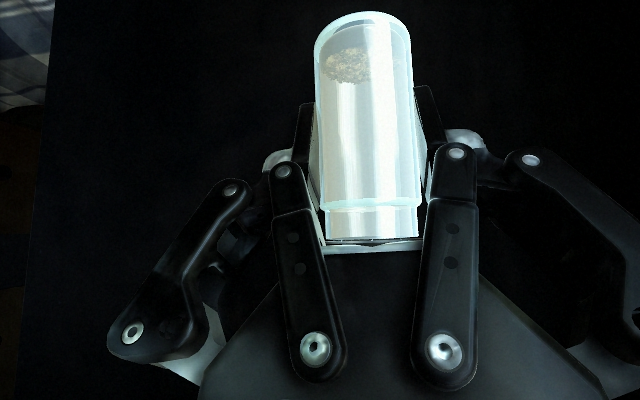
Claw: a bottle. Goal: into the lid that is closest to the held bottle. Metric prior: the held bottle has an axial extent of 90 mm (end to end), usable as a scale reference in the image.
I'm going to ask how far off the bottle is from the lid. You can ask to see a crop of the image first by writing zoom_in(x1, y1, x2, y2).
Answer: zoom_in(240, 50, 530, 340)
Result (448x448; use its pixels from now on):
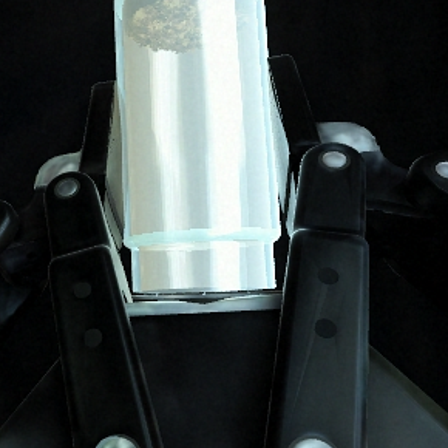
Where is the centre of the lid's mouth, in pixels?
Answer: (209, 293)
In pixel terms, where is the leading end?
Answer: (202, 289)
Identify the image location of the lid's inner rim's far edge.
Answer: (209, 292)
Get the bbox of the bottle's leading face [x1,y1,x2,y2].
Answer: [133, 286, 275, 294]
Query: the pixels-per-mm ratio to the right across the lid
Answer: 3.8
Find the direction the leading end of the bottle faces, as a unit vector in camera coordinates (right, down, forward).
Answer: [0.04, 0.99, -0.09]
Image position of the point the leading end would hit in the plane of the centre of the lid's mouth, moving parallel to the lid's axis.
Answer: (202, 293)
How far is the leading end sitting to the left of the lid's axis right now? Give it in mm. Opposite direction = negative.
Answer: 1.9
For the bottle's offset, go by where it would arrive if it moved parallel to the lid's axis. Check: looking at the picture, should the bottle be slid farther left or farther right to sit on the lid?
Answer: Farther right
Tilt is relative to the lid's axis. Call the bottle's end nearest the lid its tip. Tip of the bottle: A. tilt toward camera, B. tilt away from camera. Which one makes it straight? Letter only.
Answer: A
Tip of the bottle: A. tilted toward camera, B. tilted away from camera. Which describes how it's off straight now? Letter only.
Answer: B
